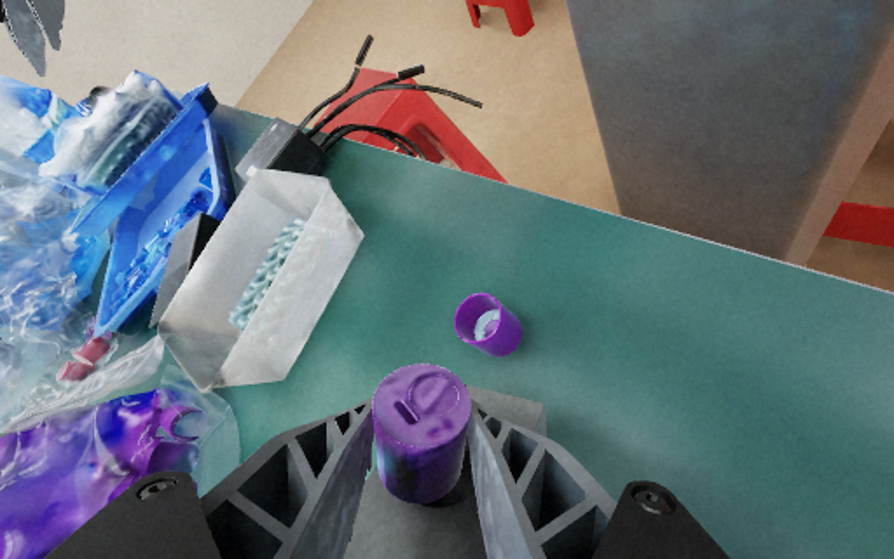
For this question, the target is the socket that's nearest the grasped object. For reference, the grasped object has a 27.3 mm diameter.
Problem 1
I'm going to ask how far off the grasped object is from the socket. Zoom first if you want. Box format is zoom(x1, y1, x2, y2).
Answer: zoom(290, 309, 540, 559)
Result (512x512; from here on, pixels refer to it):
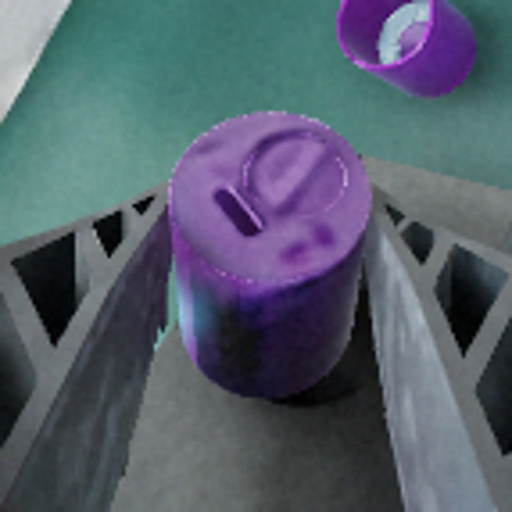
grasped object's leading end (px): (267, 307)
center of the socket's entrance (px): (312, 317)
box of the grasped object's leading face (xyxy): [180, 230, 352, 400]
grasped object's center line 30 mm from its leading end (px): (271, 188)
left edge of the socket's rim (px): (223, 344)
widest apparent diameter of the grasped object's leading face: 175 px
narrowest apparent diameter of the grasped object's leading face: 168 px
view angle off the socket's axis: 39°
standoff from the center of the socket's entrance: 3.9 mm
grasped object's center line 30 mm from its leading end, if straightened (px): (231, 160)
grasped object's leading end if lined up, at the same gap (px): (308, 300)
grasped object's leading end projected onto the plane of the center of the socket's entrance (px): (271, 324)

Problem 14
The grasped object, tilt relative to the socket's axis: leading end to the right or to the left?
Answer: left

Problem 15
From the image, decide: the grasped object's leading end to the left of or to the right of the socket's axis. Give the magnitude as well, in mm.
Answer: left, 6.6 mm

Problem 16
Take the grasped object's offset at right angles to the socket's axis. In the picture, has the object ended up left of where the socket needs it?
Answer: Yes

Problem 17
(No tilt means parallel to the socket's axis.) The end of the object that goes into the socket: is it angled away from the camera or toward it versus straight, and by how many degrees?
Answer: Away from the camera, 12°

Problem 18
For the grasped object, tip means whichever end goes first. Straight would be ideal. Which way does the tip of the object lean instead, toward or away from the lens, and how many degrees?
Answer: Away from the lens, 12°
